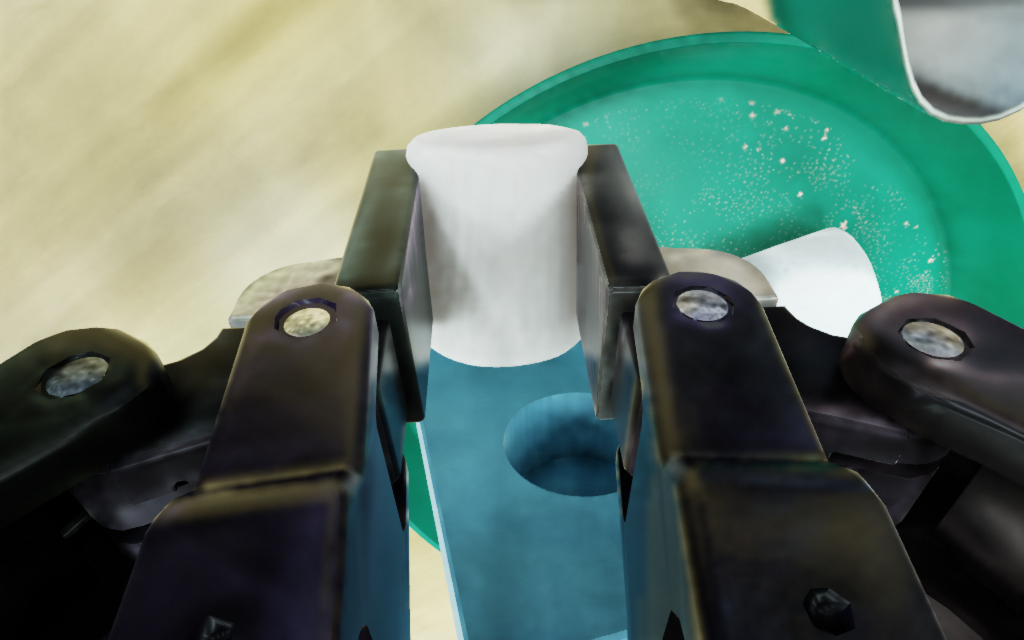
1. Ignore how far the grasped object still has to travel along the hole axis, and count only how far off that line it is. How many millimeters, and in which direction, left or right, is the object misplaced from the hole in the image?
14 mm, left
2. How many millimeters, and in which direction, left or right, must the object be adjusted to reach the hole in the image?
14 mm, right
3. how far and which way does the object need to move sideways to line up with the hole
14 mm right
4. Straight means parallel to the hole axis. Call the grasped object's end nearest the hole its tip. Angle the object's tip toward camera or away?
away
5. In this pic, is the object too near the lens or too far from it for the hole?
Too near
